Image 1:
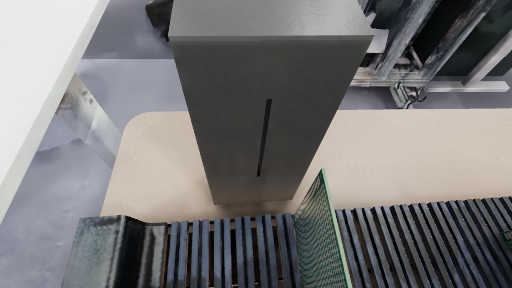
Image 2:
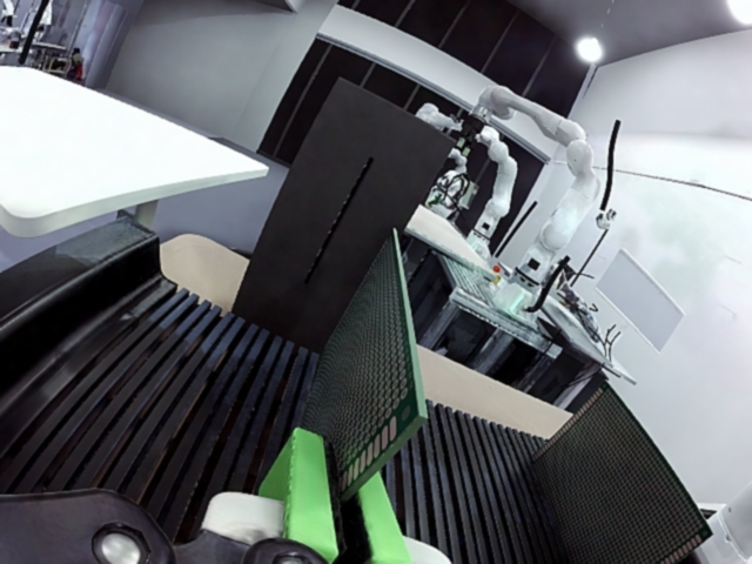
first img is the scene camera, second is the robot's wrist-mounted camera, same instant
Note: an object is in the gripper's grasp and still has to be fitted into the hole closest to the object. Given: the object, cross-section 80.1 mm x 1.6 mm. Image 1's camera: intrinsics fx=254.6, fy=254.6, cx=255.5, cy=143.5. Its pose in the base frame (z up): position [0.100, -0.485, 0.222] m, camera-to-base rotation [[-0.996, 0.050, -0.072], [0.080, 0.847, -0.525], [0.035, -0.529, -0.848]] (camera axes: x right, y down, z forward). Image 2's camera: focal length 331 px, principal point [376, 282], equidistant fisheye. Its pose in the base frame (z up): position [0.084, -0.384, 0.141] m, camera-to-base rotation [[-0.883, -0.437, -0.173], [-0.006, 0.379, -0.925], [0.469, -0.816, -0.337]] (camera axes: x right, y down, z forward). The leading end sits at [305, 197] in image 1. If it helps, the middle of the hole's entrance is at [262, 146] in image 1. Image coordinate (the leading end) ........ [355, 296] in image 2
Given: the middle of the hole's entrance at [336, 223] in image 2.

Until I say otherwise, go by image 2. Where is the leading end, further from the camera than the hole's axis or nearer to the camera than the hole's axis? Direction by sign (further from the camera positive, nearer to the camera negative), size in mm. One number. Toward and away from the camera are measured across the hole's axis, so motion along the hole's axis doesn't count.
27.5

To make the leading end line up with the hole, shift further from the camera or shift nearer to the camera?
nearer

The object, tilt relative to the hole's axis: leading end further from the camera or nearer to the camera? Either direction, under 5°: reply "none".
none

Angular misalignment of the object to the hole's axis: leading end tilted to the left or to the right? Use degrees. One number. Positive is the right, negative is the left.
1

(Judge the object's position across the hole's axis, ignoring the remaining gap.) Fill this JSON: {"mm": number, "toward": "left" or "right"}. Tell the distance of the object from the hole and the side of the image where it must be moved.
{"mm": 20.7, "toward": "left"}

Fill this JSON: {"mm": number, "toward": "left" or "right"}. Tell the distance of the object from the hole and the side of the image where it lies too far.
{"mm": 20.7, "toward": "right"}
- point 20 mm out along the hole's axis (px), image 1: [266, 178]
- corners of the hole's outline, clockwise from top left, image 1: [266, 99], [272, 99], [260, 176], [256, 176]
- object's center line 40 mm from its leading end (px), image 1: [318, 270]
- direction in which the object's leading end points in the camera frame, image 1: [-0.06, -0.84, 0.53]
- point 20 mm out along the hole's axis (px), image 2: [331, 232]
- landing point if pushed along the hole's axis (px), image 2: [358, 278]
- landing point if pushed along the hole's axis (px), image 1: [298, 163]

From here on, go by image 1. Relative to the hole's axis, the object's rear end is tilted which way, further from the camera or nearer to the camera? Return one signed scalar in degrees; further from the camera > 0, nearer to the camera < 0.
-1
